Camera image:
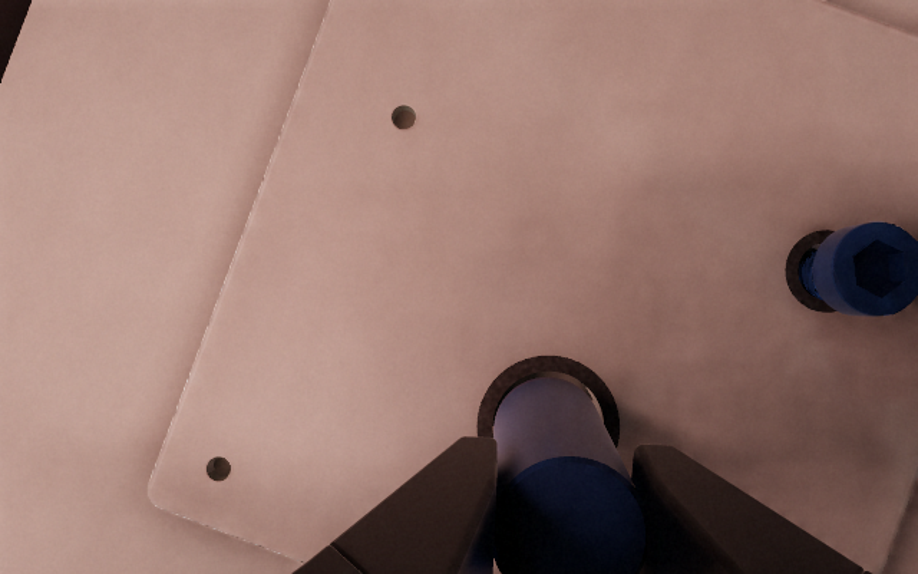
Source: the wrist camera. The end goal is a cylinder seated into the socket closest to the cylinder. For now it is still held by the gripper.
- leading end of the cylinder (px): (547, 429)
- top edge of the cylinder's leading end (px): (547, 376)
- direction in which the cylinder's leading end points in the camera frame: [0.04, -0.07, 1.00]
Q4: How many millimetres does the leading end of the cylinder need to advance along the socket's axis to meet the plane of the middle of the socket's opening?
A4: Hard to tell when looking along the axis: probably 0 to 15 mm. A side view would help.
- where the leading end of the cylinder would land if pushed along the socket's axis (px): (545, 426)
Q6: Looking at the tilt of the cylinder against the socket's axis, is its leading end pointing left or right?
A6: right
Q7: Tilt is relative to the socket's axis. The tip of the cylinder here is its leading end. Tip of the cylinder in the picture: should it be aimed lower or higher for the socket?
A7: lower
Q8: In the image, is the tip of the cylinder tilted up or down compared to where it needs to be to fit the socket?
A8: up
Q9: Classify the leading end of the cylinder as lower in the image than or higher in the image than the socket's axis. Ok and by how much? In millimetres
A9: higher, 0.1 mm
